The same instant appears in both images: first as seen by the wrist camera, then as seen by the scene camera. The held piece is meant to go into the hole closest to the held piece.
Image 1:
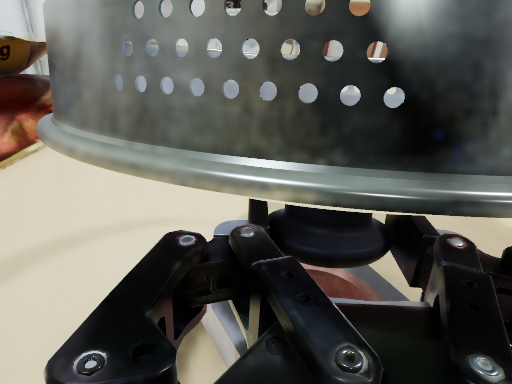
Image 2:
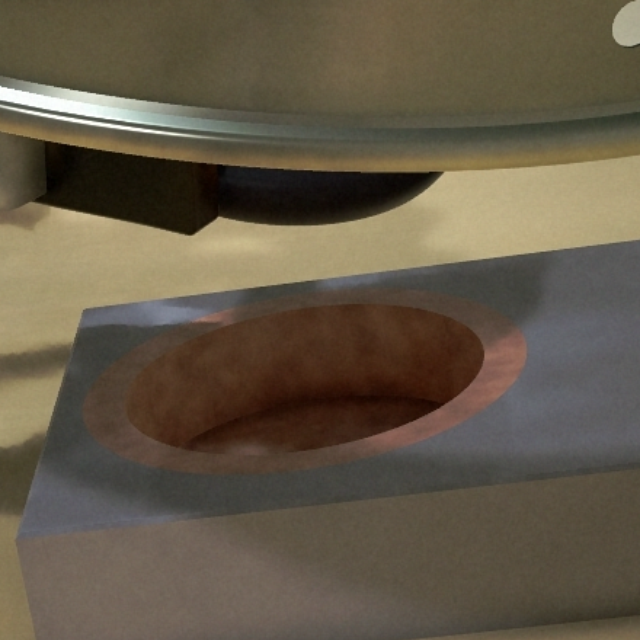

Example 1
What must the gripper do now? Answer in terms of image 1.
Swing the held piece's rear end 3 degrees to the right and 14 degrees nearer to the camera, pivoting on its lower end. Shift the held piece 2.5 mm nearer to the camera. Then slide it straight in.
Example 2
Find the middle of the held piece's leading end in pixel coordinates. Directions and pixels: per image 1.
[324, 245]
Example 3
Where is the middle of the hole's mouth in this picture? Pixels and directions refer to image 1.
[314, 310]
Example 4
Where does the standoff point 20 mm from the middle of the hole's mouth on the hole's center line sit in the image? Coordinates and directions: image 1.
[319, 278]
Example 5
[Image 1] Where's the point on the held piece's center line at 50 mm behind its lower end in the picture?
[335, 128]
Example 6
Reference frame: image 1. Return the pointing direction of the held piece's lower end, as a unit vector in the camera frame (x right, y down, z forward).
[-0.04, 0.96, 0.28]
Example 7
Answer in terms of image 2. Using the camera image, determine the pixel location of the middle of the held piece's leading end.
[280, 161]
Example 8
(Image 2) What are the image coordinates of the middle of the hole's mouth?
[303, 375]
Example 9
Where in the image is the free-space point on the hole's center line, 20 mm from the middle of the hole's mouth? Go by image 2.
[284, 259]
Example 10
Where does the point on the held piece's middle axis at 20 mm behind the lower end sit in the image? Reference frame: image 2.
[287, 42]
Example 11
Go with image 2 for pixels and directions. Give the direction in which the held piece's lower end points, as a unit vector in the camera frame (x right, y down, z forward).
[-0.04, 0.85, 0.52]
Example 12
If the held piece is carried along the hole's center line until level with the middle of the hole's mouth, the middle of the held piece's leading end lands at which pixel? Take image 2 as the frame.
[315, 377]
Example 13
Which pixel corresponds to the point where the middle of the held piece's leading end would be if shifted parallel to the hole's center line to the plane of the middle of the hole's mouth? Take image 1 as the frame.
[314, 306]
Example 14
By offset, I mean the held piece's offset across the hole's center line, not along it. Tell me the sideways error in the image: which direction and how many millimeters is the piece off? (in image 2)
Right, 1.9 mm
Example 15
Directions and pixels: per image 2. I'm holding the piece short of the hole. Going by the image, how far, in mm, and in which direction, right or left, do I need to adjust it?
1.9 mm, left
